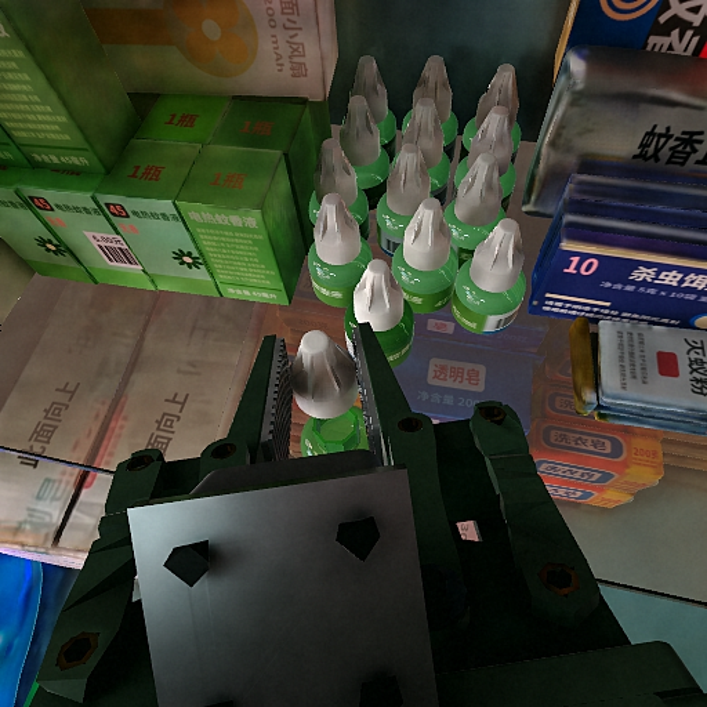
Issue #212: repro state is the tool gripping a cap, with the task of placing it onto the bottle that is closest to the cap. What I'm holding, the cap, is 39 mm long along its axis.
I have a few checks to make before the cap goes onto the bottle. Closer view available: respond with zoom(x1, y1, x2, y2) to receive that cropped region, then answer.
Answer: zoom(240, 310, 390, 460)
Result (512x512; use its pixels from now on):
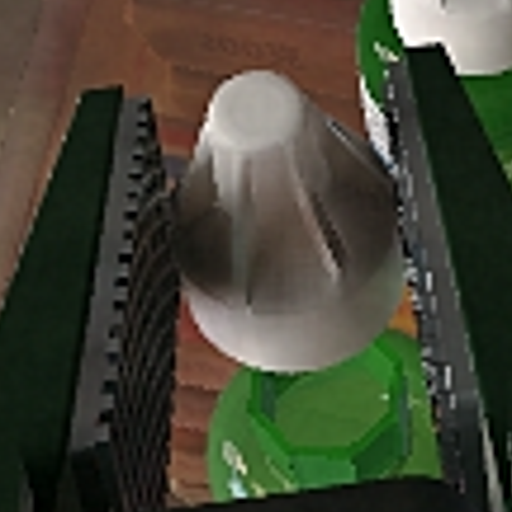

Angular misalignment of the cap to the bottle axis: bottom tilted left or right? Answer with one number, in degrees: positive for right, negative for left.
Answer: 0

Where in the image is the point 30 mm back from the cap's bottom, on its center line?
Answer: x=267, y=151

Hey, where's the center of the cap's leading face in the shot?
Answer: x=296, y=268

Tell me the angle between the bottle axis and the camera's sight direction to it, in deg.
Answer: 21°

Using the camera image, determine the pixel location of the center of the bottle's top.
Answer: x=325, y=384

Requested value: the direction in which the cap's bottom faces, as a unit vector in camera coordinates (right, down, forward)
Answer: [0.05, 0.47, 0.88]

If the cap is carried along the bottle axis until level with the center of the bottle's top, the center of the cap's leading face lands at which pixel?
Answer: x=318, y=350

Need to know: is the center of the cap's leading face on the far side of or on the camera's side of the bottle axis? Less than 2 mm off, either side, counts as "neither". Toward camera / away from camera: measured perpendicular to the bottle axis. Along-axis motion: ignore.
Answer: Far side

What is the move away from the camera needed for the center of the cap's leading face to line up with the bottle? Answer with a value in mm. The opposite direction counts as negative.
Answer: -5.0
